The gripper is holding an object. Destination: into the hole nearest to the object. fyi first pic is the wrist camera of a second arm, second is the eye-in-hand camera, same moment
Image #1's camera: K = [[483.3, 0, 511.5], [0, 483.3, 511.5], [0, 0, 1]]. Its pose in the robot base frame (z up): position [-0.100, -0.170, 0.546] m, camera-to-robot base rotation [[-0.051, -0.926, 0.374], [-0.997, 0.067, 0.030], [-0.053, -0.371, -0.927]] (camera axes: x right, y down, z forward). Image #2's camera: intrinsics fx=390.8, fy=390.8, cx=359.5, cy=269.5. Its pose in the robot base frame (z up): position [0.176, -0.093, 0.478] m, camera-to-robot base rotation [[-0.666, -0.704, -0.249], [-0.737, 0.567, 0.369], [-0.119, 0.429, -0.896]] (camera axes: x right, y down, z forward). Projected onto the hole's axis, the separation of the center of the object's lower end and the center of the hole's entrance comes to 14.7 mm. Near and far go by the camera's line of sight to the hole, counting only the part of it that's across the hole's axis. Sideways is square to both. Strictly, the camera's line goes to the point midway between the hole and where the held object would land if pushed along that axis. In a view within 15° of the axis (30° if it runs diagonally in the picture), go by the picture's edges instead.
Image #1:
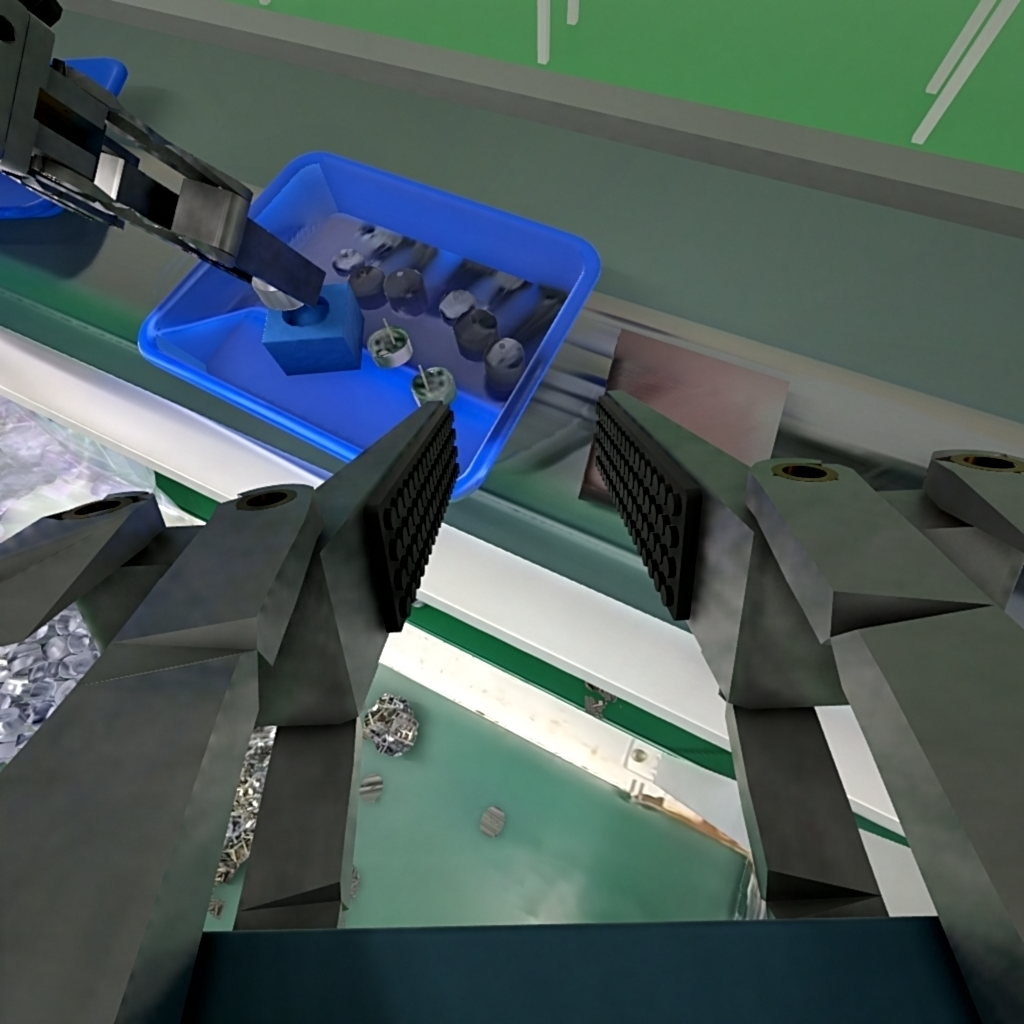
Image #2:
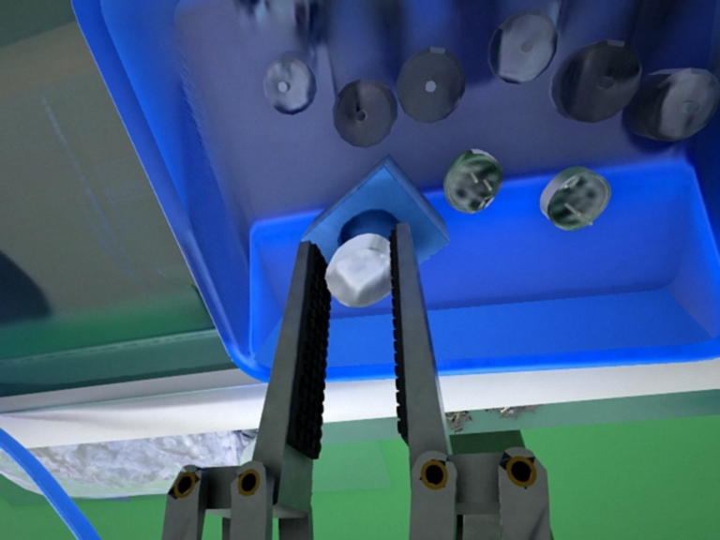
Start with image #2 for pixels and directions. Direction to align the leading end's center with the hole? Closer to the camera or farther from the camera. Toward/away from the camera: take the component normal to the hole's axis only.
closer
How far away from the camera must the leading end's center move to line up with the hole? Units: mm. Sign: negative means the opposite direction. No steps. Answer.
-4.6
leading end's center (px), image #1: (288, 295)
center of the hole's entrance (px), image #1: (305, 310)
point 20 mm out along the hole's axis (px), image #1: (290, 284)
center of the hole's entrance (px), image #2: (370, 240)
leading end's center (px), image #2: (365, 263)
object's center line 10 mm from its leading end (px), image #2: (362, 273)
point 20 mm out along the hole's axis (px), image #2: (366, 258)
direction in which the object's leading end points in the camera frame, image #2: [0.13, -0.43, 0.89]
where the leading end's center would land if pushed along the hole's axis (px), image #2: (368, 249)
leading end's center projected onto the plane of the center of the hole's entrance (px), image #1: (299, 314)
